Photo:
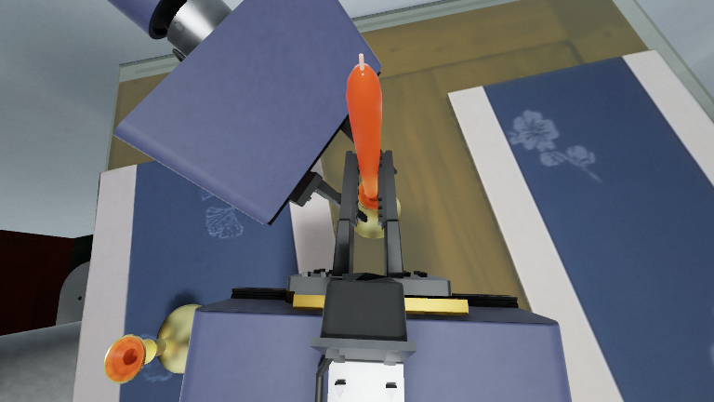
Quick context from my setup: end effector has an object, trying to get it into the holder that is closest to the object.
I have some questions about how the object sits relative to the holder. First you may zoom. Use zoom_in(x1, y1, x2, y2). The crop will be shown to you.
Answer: zoom_in(330, 130, 430, 230)
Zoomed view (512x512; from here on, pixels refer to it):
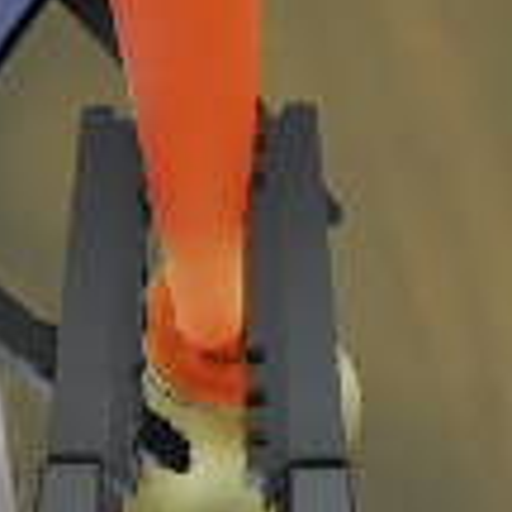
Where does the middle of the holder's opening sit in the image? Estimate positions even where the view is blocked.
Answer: [226, 323]
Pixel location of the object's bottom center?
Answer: [209, 317]
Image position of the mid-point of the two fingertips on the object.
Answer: [199, 143]
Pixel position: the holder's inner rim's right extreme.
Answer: [309, 324]
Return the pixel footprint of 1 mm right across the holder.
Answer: 5.4
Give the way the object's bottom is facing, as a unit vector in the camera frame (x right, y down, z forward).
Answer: [0.07, 0.14, 0.99]
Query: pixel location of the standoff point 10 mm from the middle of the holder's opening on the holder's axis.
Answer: [227, 305]
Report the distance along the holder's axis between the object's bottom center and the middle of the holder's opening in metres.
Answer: Hard to tell from this far: probably 0.0000 to 0.0210 m. A closer look would help.
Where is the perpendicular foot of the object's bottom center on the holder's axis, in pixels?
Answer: [227, 307]
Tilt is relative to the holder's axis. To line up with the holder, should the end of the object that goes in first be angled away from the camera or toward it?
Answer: toward
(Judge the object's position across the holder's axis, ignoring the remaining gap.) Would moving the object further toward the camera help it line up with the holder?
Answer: No
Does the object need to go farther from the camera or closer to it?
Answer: Farther from the camera, by 2.0 mm.
